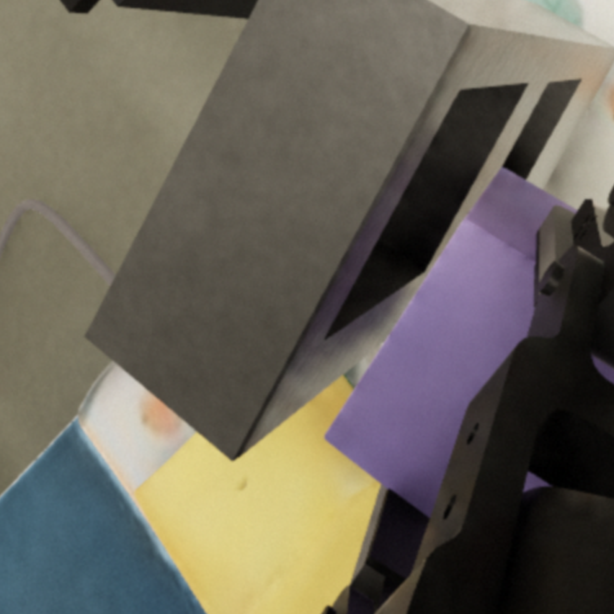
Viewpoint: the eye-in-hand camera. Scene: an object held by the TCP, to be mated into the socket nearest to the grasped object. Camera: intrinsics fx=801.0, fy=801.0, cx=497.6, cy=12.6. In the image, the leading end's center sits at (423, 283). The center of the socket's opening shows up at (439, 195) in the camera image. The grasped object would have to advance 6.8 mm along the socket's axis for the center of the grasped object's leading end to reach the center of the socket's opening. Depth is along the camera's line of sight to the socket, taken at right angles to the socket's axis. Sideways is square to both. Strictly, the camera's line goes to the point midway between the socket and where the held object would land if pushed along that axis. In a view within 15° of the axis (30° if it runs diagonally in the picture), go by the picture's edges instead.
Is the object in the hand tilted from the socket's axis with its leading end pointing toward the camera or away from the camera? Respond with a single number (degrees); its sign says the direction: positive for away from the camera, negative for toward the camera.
-9

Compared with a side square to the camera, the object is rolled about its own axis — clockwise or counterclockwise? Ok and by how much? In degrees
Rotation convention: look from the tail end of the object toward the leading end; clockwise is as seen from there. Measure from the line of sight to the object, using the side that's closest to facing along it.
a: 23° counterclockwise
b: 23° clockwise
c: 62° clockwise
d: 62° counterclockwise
a

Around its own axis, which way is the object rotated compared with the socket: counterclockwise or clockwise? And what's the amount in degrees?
0°

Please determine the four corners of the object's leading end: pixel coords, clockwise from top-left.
(502, 164), (395, 331), (320, 438), (463, 217)

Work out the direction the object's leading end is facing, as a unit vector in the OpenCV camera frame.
[-0.83, -0.54, 0.12]

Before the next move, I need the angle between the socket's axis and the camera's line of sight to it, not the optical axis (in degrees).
77°

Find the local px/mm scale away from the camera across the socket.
1.0

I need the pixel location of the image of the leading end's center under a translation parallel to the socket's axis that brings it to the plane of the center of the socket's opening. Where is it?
(398, 265)

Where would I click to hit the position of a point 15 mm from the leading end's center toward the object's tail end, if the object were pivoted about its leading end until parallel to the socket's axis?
(482, 325)

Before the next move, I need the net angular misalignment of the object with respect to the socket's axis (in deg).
9°
